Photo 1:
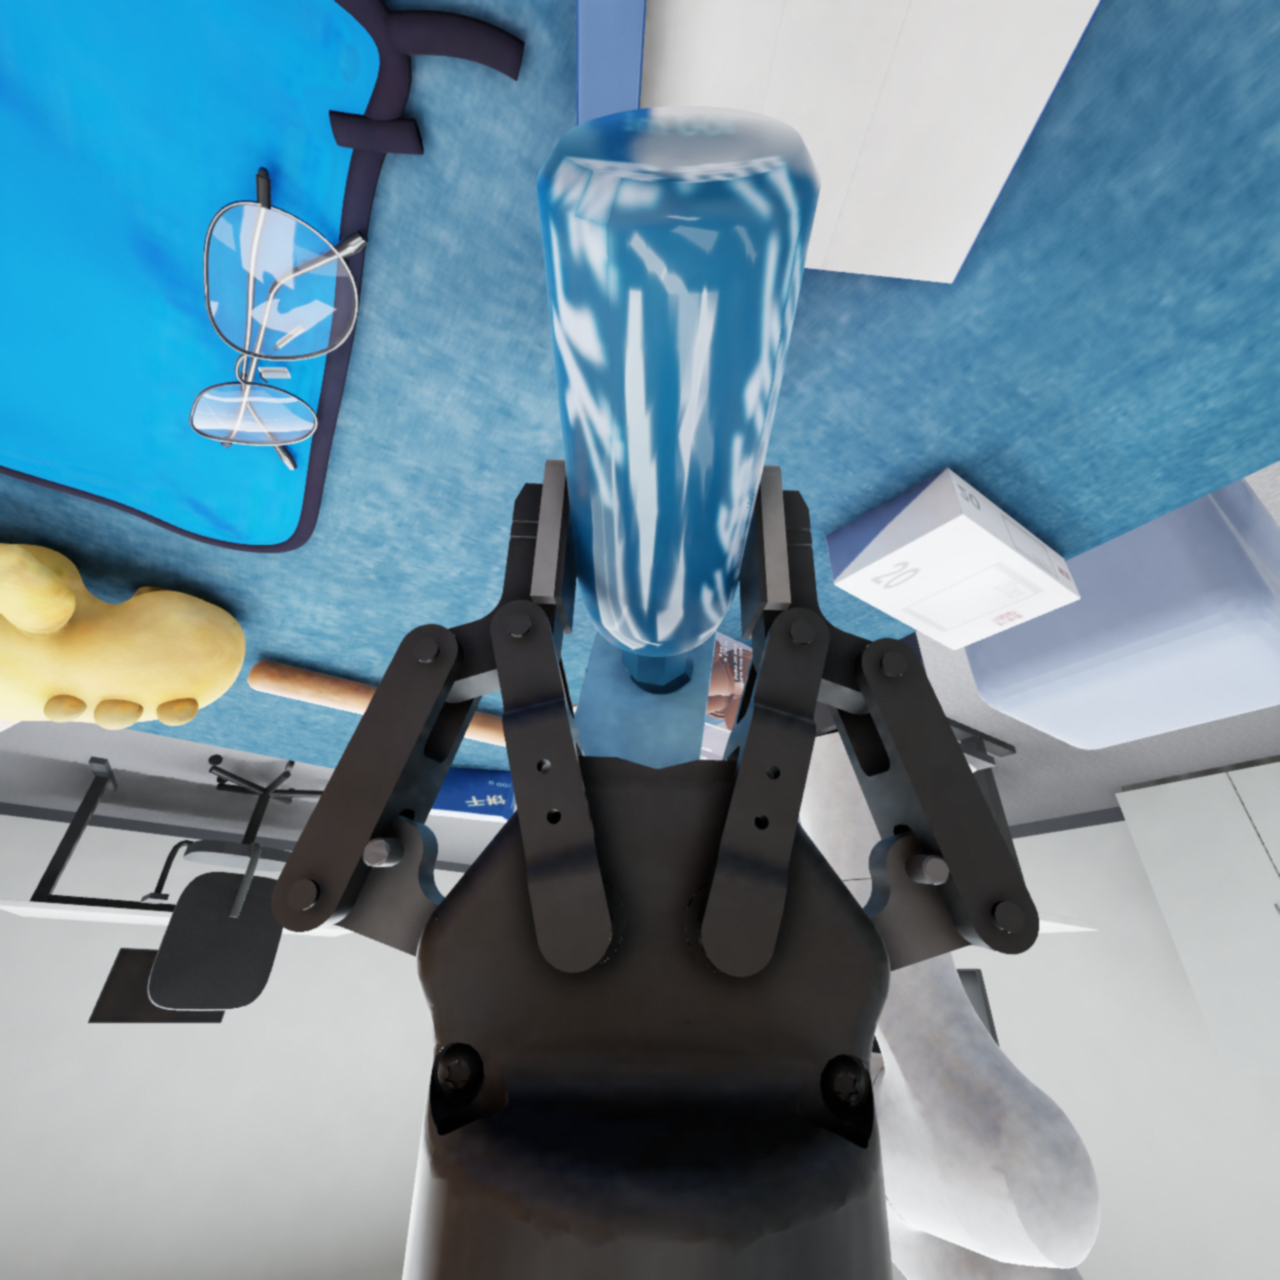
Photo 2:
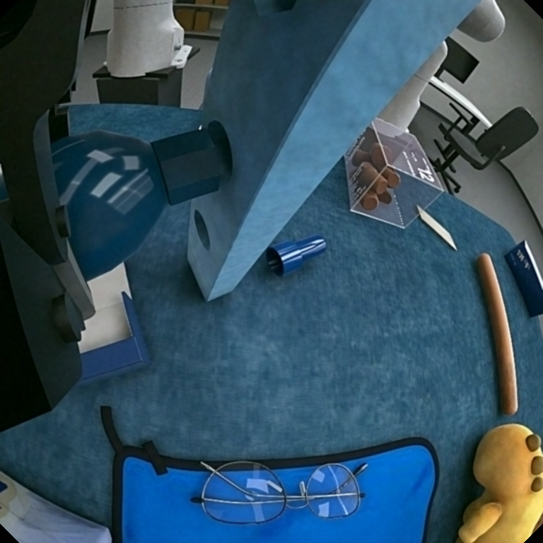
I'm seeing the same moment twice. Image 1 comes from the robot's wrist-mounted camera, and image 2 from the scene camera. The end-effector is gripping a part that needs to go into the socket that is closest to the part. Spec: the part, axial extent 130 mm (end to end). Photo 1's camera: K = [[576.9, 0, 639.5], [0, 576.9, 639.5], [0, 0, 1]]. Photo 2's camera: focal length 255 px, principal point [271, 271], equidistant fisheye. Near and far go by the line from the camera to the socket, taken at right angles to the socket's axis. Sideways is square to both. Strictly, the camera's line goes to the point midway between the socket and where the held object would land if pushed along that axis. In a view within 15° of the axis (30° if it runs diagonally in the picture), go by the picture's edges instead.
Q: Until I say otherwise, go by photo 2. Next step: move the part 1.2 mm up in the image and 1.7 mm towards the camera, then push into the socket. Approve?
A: Not yet. That move goes the wrong way. Tilt the part's rear end 3° up in the image and 3° towards the camera, pivoting on its leading end. Move the part 1.2 mm up in the image and 1.7 mm away from the camera. Then push it straight in.
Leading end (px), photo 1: [655, 657]
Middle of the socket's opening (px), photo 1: [660, 662]
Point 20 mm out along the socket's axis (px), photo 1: [663, 630]
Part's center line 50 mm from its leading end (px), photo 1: [661, 546]
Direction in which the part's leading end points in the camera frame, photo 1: [-0.01, 0.59, 0.81]
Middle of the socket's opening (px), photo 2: [217, 153]
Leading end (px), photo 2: [208, 158]
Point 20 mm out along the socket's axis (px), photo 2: [157, 167]
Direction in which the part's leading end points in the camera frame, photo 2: [0.86, -0.38, 0.34]
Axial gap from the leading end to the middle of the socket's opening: 3.8 mm
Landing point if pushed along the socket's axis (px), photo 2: [219, 156]
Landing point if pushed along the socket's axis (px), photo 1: [654, 663]

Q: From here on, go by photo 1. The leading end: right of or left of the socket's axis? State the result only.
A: Left

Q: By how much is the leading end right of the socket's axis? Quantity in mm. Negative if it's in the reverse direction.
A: -2.0
